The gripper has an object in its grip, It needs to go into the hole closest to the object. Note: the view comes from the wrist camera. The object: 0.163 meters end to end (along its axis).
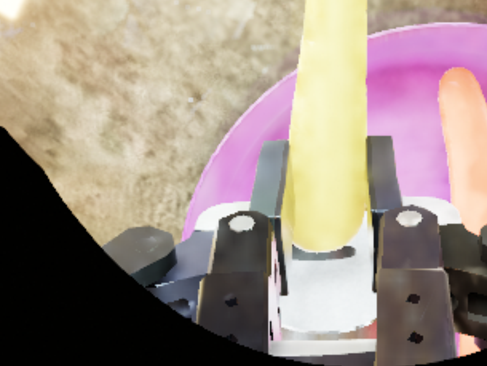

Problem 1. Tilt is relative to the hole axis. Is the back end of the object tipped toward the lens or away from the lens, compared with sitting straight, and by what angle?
Away from the lens, 2°
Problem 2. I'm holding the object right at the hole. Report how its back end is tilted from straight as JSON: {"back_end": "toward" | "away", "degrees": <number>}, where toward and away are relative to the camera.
{"back_end": "away", "degrees": 2}
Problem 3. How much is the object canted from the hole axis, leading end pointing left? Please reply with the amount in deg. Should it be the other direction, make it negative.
-4
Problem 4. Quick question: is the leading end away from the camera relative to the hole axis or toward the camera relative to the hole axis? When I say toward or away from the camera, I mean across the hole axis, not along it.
toward
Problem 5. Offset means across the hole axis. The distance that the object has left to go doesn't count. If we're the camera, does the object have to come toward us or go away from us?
away from us
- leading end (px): (322, 250)
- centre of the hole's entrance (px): (317, 252)
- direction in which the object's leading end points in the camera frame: [0.02, 0.74, 0.67]
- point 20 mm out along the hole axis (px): (322, 208)
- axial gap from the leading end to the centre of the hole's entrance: 13 mm
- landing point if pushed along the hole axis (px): (319, 278)
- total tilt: 5°
